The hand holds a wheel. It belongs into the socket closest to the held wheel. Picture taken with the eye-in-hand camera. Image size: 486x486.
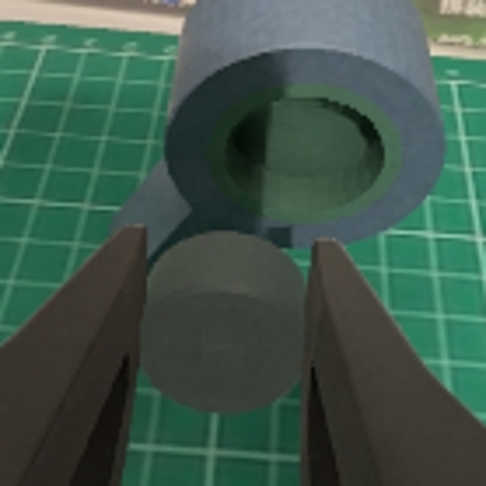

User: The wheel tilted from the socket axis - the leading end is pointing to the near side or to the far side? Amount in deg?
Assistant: 11° to the far side
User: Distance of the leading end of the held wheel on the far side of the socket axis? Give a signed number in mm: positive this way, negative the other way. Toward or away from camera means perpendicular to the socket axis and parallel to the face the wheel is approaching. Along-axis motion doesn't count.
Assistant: 2
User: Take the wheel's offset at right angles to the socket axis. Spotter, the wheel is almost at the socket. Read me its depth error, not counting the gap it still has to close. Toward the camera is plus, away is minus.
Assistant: -2 mm
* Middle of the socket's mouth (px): [304, 157]
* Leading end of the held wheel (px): [227, 293]
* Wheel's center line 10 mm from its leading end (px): [222, 349]
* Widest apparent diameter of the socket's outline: 159 px
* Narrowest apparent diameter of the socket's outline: 115 px
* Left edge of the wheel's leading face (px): [146, 291]
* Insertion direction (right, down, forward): [0.02, -0.61, 0.79]
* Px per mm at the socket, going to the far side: 4.8
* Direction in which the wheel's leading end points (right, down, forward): [0.01, -0.44, 0.90]
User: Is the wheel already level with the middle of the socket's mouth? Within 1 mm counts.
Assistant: No
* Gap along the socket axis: 24 mm
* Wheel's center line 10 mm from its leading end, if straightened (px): [222, 360]
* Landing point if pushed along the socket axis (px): [235, 165]
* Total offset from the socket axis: 10 mm
